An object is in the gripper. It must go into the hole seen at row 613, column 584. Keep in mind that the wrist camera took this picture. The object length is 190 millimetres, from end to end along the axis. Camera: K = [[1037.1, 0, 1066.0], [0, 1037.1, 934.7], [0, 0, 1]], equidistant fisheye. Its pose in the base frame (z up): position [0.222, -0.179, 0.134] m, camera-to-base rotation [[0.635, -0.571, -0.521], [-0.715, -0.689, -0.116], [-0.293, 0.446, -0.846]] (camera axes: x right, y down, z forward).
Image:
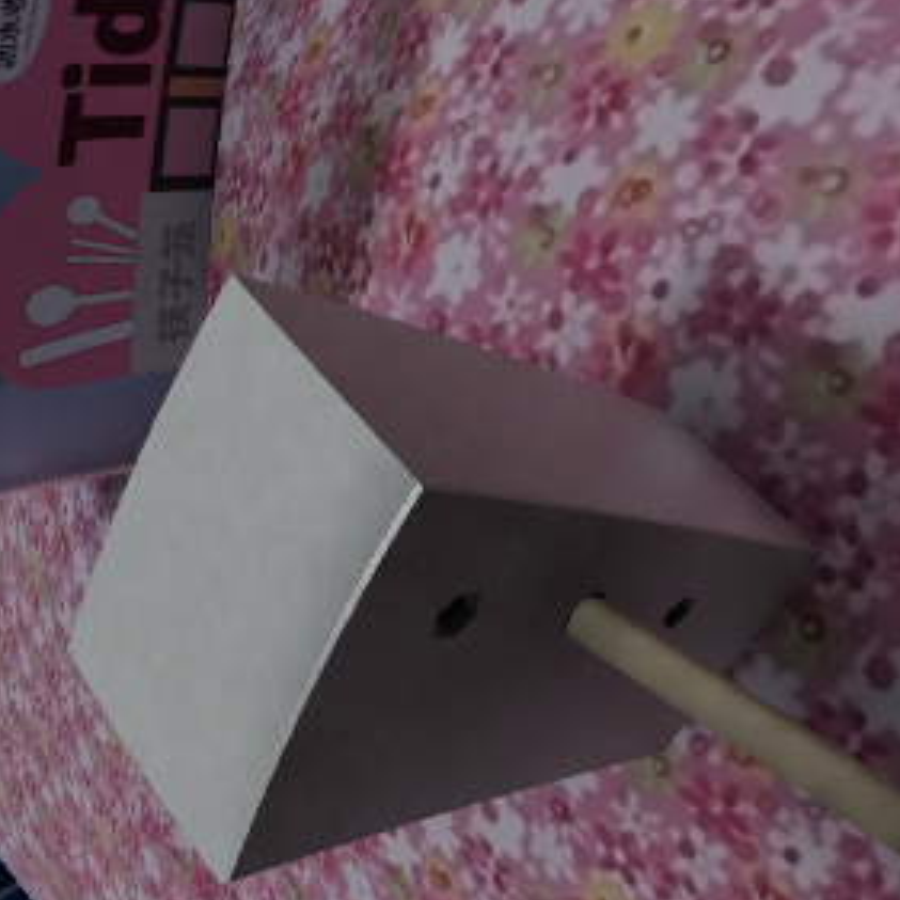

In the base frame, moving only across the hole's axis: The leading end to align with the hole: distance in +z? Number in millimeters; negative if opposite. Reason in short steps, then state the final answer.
Move down in the image ≈ -0.3 mm, along [-0.79, 0.00, 0.61]
Move away from the camera ≈ 7.5 mm, along [-0.61, 0.00, -0.79]
z: -0.3 × 0.61 + 7.5 × -0.79 = -6.1 mm
Answer: -6.1
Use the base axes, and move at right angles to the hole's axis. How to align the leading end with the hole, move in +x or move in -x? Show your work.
Move down in the image ≈ -0.3 mm, along [-0.79, 0.00, 0.61]
Move away from the camera ≈ 7.5 mm, along [-0.61, 0.00, -0.79]
x: -0.3 × -0.79 + 7.5 × -0.61 = -4.3 mm
Answer: -x
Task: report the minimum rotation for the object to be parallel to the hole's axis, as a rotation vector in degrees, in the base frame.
[-8, 0, -8]
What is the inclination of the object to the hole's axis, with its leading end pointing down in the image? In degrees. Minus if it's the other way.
+11
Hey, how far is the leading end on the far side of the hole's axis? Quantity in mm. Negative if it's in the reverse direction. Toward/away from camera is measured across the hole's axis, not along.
-7.5
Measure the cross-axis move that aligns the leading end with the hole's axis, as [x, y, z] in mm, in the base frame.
[-4.3, 0.0, -6.1]
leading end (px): (580, 614)
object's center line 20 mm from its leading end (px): (751, 724)
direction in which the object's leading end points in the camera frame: [-0.83, -0.54, -0.16]
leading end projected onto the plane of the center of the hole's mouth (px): (559, 593)
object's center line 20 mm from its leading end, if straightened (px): (723, 757)
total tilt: 11 deg
